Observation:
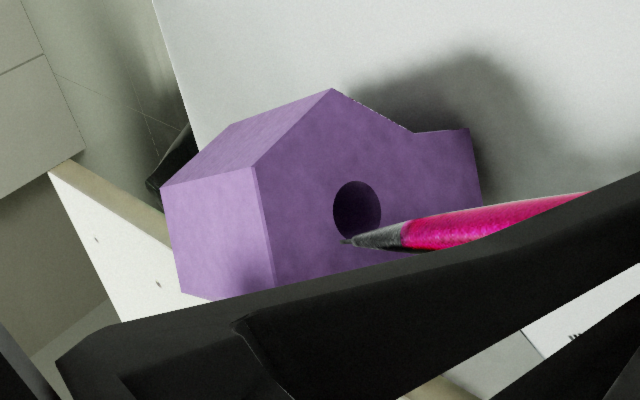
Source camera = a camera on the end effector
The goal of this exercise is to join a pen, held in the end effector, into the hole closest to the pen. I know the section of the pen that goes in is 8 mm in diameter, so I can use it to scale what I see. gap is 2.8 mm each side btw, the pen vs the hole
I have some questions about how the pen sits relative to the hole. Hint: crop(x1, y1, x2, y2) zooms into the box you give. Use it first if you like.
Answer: crop(240, 150, 450, 360)
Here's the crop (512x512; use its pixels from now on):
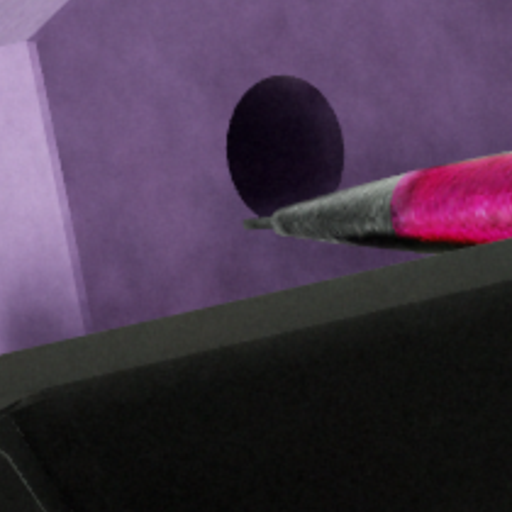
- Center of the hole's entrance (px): (287, 150)
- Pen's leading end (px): (246, 224)
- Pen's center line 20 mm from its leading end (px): (411, 212)
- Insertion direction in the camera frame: [-0.59, 0.07, 0.81]
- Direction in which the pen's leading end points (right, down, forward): [-0.60, 0.10, 0.79]
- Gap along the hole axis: 0.8 mm
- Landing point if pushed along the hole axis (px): (241, 224)
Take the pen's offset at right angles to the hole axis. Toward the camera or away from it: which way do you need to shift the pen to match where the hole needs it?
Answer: Away
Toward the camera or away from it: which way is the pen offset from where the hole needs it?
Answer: Toward
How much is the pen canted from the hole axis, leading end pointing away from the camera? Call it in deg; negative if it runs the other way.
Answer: -1.5
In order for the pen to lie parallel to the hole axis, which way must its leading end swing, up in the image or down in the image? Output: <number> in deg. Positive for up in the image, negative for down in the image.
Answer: 1.5
